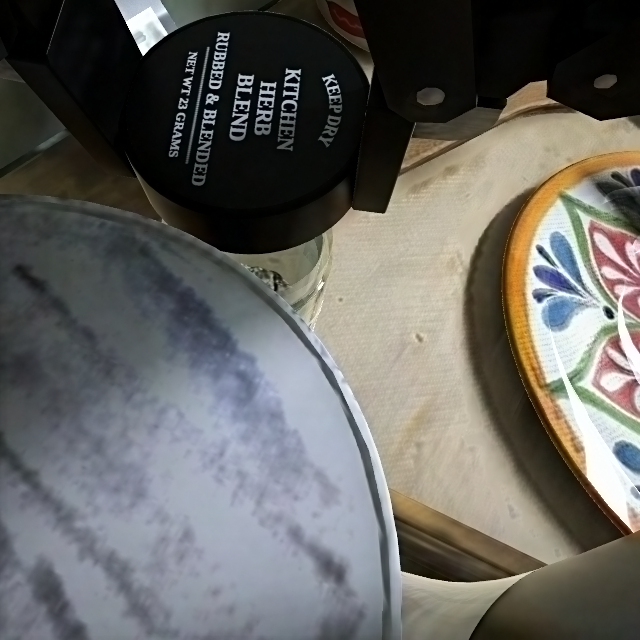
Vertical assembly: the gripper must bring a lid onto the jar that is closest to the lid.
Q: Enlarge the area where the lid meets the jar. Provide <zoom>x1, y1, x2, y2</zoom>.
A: <zoom>90, 0, 480, 390</zoom>
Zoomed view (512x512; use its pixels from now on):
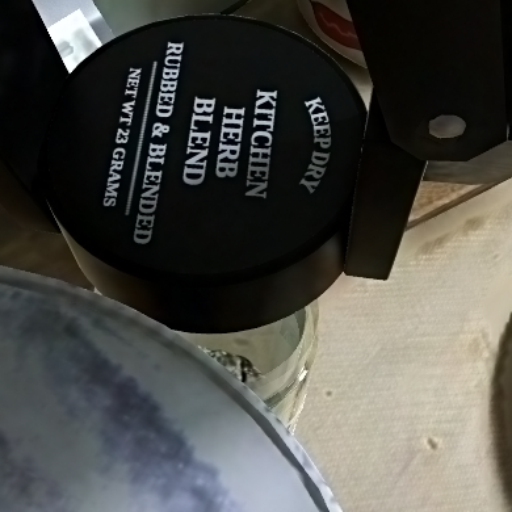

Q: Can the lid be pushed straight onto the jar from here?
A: Not yet. Tilt the lid's top 8° to the right and 10° away from the viewer, pivoting on its lower end. Then push it straight on.
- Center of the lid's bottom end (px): [216, 199]
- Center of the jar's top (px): [209, 299]
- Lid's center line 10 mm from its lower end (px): [209, 157]
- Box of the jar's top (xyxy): [94, 219, 318, 394]
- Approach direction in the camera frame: [-0.16, 0.49, 0.86]
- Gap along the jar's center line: 26 mm
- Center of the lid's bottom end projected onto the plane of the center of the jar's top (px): [210, 300]
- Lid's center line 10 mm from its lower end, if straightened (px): [219, 148]
